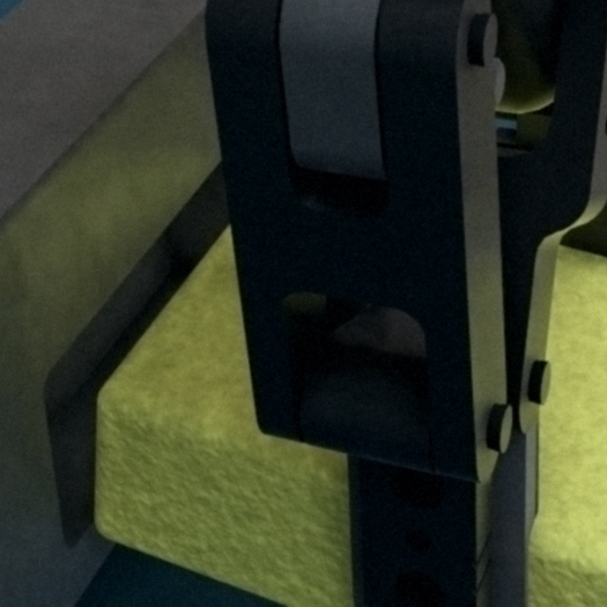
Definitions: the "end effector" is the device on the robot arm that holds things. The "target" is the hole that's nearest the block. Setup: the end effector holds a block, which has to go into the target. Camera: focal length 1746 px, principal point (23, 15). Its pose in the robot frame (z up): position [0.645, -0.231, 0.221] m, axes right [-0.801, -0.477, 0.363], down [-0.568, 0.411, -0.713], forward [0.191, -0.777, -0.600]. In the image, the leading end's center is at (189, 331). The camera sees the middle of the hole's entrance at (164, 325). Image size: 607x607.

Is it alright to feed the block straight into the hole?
Not yet. Tilt the block's rear end 6° up in the image and 5° closer to the camera, pivoting on its leading end. Then slide it straight in.
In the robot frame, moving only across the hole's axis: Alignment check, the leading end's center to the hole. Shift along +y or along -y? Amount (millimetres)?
+y, 0.5 mm
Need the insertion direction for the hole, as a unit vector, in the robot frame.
[0.84, 0.00, -0.54]
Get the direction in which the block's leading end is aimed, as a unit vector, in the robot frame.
[0.91, 0.00, -0.42]
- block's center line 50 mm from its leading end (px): (512, 432)
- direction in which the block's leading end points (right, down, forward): [-0.88, -0.21, 0.42]
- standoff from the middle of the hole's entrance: 3.9 mm
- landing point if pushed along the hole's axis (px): (166, 327)
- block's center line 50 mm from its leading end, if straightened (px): (514, 397)
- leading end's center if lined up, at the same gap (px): (187, 330)
